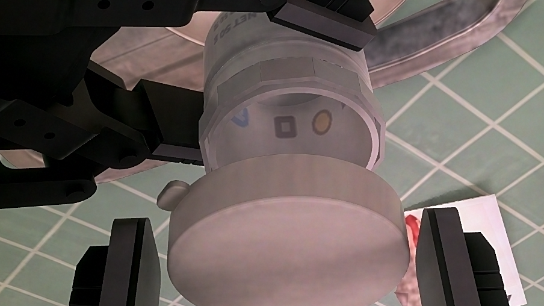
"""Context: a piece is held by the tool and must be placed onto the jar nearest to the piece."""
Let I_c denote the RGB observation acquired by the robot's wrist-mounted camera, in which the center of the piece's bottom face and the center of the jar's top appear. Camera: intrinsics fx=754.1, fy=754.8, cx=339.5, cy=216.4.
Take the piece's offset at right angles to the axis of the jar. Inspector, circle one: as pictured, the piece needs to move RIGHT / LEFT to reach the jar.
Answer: Right
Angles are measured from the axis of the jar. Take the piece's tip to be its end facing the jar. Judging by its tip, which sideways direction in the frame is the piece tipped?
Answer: Right
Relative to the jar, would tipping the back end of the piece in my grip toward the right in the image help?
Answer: Yes
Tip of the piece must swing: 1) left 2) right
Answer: 1
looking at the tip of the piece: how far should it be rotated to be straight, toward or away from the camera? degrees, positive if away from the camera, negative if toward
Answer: +6°
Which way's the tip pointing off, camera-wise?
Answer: Toward the camera.
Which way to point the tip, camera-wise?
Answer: Away from the camera.
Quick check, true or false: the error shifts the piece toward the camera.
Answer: True
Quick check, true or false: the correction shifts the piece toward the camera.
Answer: False
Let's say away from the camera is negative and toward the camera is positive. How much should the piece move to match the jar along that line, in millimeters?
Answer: -11.8 mm
